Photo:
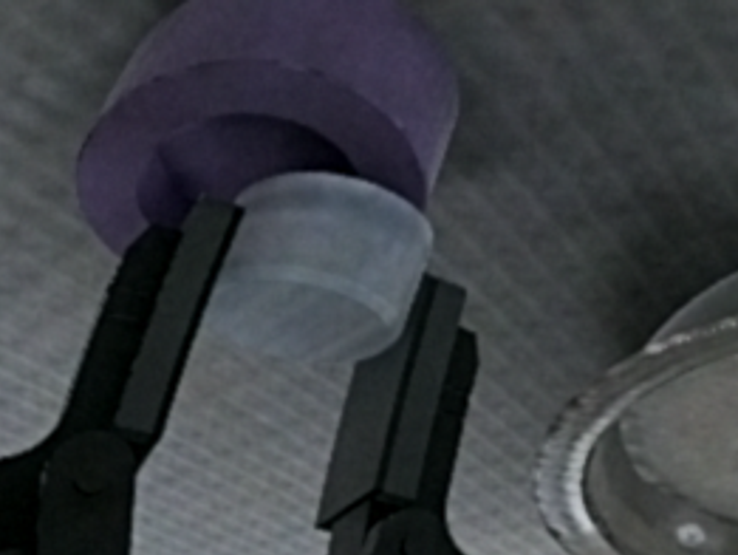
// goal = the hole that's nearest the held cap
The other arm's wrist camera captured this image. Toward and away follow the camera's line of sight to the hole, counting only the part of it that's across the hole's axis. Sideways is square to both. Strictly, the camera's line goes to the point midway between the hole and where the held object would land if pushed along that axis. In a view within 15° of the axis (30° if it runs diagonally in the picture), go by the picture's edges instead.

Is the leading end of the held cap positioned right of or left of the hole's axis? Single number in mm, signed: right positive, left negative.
14.5
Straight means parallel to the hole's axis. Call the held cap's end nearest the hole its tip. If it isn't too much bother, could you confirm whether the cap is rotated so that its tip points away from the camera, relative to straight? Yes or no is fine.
No
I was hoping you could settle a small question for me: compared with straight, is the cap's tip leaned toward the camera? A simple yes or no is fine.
Yes
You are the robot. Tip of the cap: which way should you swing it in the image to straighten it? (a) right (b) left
b
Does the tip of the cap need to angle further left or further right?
Further left
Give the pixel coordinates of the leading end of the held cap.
[332, 227]
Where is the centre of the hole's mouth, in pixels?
[246, 194]
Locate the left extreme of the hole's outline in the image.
[135, 178]
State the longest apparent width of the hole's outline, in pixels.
226 px
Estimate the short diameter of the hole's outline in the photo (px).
152 px
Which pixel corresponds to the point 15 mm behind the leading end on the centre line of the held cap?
[298, 314]
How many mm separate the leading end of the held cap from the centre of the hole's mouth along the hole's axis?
3.4 mm
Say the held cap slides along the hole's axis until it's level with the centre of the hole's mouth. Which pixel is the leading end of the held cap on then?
[338, 211]
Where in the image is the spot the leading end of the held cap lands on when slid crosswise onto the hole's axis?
[239, 211]
